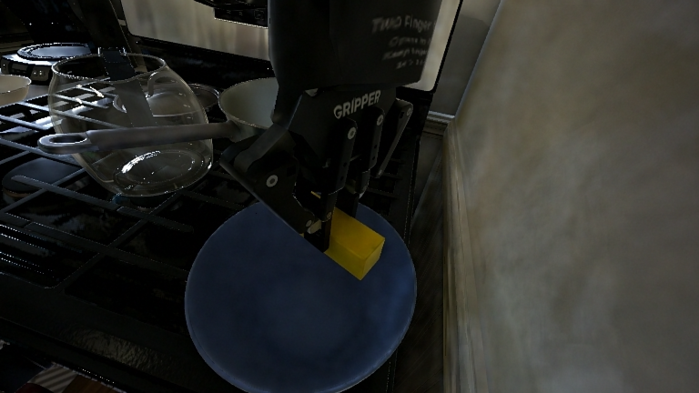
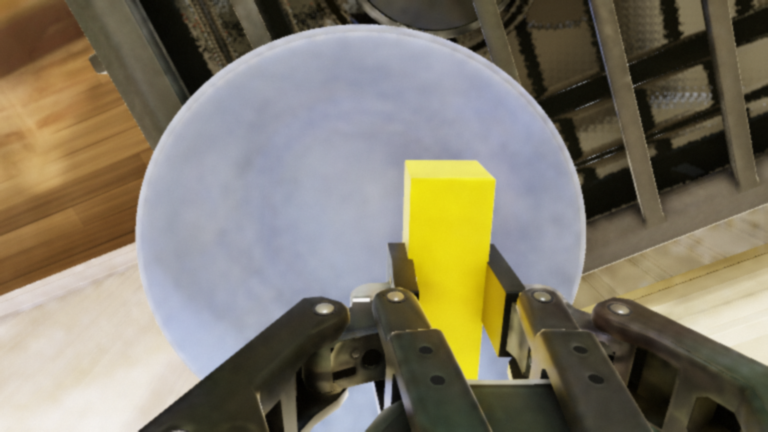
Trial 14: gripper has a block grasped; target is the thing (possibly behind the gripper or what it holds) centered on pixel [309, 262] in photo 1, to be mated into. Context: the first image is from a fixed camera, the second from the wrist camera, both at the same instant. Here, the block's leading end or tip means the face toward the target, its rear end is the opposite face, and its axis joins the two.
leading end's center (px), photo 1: (331, 241)
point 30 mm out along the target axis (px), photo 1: (309, 237)
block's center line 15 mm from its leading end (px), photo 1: (332, 230)
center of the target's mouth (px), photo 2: (365, 263)
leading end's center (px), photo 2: (435, 264)
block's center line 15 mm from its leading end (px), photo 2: (441, 281)
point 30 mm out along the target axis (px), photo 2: (366, 301)
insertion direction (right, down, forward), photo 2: [-0.05, -0.31, 0.95]
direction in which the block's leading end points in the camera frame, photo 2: [-0.03, -0.32, 0.95]
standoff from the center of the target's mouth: 0.8 mm
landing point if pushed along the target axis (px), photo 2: (435, 263)
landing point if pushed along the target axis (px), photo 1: (331, 242)

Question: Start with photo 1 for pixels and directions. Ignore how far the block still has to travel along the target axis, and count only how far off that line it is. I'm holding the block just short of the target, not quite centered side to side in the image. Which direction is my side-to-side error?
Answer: Rightward.

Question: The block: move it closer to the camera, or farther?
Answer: Closer

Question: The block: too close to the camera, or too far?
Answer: Too far
